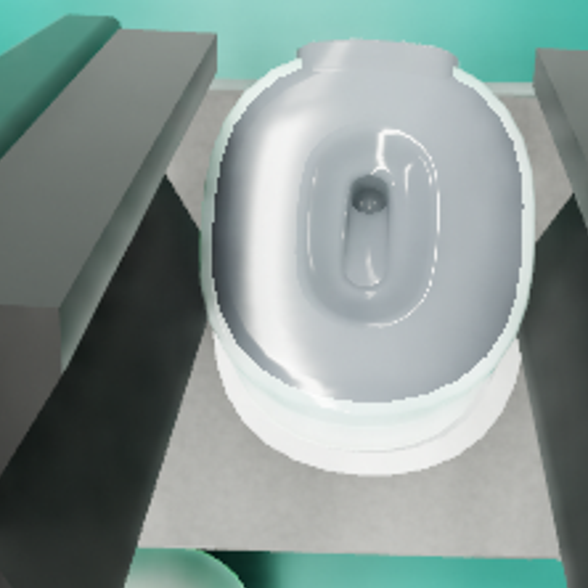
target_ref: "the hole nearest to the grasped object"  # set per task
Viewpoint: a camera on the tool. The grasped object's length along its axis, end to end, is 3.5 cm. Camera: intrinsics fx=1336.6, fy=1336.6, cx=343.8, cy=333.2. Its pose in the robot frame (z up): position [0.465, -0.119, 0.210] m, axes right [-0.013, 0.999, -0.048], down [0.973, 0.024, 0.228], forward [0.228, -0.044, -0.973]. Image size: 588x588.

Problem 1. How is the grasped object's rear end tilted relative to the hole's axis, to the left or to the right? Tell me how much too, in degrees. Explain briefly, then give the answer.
Leading end at (363, 304)
30 mm back along its center line: (367, 240)
If it were straight, that would be at (350, 381)
The difference has a component of 15.6 px to the right
At about 12.46 px/mm, that's 15.6 / 12.46 = 1.3 mm
Its rear end leans asin(1.3 / 30) = 2° that way, so its leading end points to the left
=> 2° right
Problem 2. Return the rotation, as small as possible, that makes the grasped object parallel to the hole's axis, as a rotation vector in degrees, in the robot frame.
[2, 22, 0]
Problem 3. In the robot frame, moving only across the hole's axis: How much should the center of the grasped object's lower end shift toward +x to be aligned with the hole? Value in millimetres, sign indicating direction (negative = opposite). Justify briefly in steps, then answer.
Move to the right ≈ 0.5 mm, along [-0.01, 1.00, 0.00]
Move toward the bottom of the picture ≈ 2.1 mm, along [1.00, 0.01, 0.00]
x: 0.5 × -0.01 + 2.1 × 1.0 = 2.1 mm
=> 2.1
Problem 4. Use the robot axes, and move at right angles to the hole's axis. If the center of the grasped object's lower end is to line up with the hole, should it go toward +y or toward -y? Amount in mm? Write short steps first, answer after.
Move to the right ≈ 0.5 mm, along [-0.01, 1.00, 0.00]
Move toward the bottom of the picture ≈ 2.1 mm, along [1.00, 0.01, 0.00]
y: 0.5 × 1.0 + 2.1 × 0.01 = 0.5 mm
=> 0.5 mm +y
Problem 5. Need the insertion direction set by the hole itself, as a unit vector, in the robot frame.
[0.00, 0.00, -1.00]
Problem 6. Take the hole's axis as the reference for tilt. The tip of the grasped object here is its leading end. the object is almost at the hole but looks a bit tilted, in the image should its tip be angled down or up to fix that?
its tip should be angled up.
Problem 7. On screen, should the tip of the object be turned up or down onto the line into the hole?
up
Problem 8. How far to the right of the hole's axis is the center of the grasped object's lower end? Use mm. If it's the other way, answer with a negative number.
-0.5
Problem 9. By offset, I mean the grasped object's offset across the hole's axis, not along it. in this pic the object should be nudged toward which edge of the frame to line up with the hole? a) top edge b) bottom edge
b
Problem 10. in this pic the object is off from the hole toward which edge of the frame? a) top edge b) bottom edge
a
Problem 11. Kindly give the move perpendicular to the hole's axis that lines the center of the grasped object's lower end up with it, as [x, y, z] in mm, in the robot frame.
[2.1, 0.5, 0.0]
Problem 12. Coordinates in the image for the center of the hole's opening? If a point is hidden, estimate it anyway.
(369, 312)
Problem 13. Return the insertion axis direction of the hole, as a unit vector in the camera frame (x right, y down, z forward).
[0.05, -0.23, 0.97]
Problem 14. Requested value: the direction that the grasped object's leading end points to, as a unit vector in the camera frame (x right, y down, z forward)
[0.00, 0.15, 0.99]
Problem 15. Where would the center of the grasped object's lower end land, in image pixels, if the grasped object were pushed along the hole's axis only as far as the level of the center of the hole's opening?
(364, 293)
